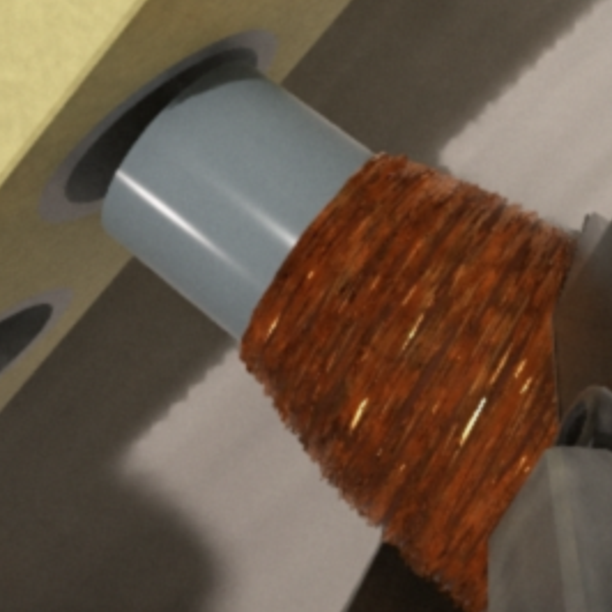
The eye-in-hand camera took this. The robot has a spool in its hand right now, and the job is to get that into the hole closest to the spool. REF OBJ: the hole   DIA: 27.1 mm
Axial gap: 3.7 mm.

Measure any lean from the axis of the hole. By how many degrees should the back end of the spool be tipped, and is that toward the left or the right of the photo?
12°, toward the left.

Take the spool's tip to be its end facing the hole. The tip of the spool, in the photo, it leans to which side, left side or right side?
left

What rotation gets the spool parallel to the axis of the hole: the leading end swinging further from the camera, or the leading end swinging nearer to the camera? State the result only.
Nearer
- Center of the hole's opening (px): (168, 124)
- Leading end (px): (183, 146)
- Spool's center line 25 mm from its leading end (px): (341, 268)
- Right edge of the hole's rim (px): (257, 54)
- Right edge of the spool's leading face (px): (252, 68)
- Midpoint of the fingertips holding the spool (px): (526, 348)
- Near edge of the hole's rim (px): (145, 96)
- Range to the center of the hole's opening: 12.7 cm
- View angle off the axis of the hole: 72°
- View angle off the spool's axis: 69°
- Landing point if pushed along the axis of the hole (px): (166, 124)
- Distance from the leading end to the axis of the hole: 0.6 mm
